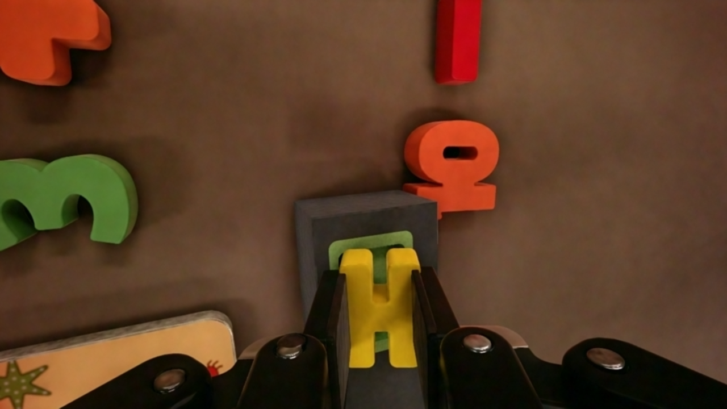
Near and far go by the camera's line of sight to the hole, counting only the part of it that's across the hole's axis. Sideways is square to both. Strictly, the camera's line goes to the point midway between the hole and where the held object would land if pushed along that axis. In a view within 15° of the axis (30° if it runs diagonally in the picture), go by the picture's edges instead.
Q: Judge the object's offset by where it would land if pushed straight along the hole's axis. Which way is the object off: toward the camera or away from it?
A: Toward the camera, 1.9 mm.

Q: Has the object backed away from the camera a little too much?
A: No

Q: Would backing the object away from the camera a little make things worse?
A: No

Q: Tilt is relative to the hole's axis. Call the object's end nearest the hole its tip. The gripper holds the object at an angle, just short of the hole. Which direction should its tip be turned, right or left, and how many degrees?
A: Left, 18 degrees

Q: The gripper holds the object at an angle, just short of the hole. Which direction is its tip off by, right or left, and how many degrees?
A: Right, 18 degrees

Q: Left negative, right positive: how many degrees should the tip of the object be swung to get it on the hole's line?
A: -18°

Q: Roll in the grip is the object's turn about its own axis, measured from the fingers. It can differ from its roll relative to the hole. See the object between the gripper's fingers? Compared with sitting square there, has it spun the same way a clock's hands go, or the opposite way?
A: It has spun the same way as a clock's hands, by 2°.
